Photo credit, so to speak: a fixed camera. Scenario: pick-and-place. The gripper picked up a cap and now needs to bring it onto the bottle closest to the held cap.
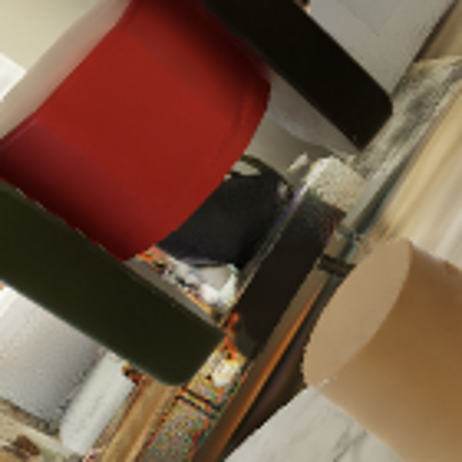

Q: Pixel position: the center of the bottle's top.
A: (355, 307)

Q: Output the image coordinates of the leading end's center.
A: (183, 166)

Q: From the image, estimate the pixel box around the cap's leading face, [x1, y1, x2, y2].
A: [97, 76, 271, 265]

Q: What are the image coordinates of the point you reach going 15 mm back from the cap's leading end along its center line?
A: (56, 63)

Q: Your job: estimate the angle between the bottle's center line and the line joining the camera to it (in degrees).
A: 70.8°

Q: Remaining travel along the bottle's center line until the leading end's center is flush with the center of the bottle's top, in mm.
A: 21.9 mm

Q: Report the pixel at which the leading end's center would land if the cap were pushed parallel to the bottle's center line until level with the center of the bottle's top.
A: (356, 285)

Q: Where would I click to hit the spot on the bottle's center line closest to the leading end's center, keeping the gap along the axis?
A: (174, 184)

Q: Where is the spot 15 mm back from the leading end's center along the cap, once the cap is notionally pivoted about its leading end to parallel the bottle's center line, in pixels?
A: (47, 71)

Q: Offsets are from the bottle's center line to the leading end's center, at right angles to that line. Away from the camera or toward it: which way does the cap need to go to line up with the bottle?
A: toward

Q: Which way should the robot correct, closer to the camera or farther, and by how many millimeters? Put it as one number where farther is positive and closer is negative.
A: -3.8 mm

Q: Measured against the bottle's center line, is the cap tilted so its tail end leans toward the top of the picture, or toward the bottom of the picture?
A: up

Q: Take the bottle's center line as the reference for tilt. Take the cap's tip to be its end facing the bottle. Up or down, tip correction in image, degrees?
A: Up 4.1°

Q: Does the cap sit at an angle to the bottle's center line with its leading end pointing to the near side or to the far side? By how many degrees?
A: far side, 10.8°

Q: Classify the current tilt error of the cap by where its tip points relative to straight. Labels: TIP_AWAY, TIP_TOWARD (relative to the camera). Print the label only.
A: TIP_AWAY

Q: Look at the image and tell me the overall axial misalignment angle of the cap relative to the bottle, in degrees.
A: 11.6°
